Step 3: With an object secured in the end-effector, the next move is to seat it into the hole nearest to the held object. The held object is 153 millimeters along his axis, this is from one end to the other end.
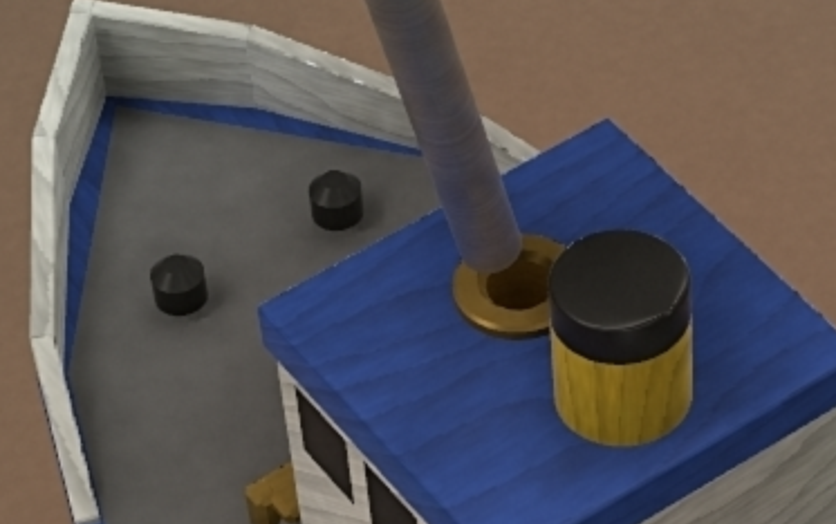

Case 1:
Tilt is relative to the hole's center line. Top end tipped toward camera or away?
toward
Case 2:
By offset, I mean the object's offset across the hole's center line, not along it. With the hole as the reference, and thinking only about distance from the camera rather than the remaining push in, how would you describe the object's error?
Further from the camera than the target
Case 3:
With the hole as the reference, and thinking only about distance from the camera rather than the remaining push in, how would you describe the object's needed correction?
Closer to the camera
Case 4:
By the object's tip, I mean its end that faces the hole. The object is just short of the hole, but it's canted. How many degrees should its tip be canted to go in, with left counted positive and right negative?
+8°
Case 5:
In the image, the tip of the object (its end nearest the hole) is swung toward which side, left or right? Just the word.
right
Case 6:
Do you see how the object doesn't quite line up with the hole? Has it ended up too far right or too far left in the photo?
It's ended up too far left.
